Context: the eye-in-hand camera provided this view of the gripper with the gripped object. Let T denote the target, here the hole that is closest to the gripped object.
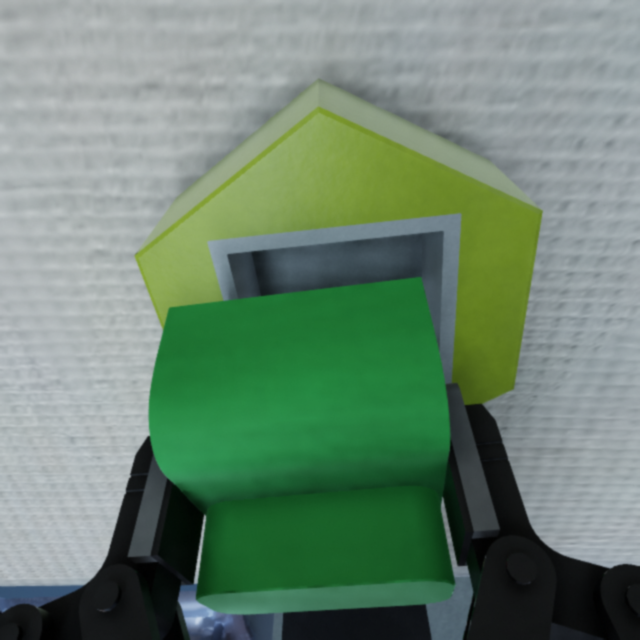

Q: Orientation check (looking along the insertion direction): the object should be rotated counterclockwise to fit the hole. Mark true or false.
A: False
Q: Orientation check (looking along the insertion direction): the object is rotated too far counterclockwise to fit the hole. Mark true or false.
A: True
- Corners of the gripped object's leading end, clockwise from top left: (168, 307), (421, 276), (418, 408), (238, 425)
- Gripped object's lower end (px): (312, 365)
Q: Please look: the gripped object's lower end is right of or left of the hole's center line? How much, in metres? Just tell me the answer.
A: Left, 0.0101 m
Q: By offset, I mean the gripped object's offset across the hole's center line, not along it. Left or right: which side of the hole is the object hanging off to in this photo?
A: left
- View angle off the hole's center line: 36 deg
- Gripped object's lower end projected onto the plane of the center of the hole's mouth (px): (313, 321)
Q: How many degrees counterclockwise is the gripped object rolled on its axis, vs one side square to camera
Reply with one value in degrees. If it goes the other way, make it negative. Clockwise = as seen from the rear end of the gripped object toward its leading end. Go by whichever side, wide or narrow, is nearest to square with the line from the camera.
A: 8
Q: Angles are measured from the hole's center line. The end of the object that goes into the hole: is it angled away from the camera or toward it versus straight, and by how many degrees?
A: Toward the camera, 15°
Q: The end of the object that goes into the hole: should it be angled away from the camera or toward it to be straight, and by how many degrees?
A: Away from the camera, 15°
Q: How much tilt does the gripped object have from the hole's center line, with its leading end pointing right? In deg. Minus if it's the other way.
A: -1
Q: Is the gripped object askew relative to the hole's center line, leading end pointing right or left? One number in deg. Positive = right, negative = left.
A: -1
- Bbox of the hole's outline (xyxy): [226, 230, 443, 406]
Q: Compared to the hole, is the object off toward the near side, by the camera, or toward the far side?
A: Toward the near side, 3.9 mm.
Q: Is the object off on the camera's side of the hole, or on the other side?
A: the camera's side
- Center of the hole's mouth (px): (343, 330)
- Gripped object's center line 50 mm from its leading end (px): (315, 549)
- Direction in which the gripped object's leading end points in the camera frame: [-0.03, -0.76, 0.65]
